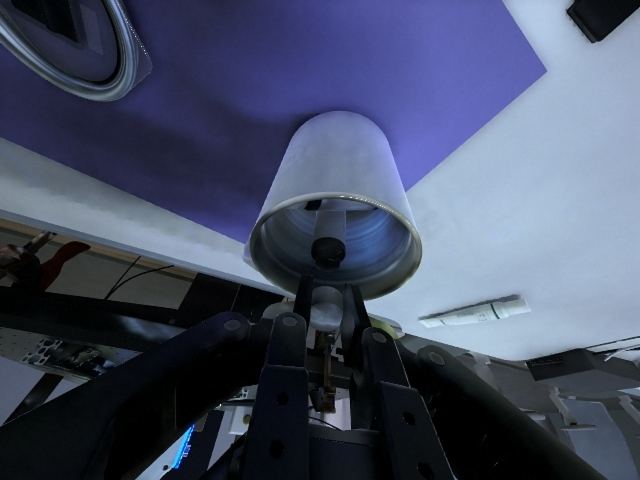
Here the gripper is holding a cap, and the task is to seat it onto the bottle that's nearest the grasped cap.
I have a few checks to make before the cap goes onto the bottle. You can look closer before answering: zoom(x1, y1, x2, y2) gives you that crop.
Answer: zoom(270, 250, 370, 350)
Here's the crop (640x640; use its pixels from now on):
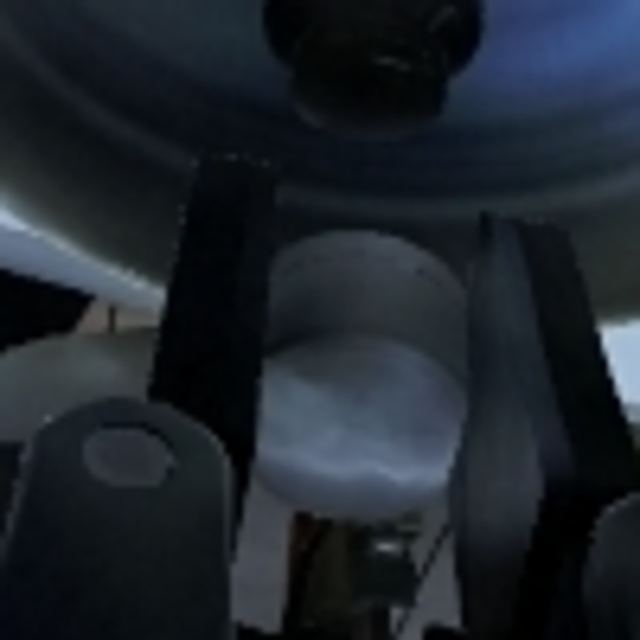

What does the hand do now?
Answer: Swing the cap's tail end 21 degrees farther from the camera, pivoting on its leading end. Move the cap 1.7 mm closer to the camera. Then slide it straight on.
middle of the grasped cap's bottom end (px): (354,322)
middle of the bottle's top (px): (367,96)
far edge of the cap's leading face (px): (349,410)
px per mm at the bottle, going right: 9.7
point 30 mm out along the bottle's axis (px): (348,371)
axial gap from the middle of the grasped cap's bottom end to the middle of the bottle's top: 24.4 mm
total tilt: 21 degrees
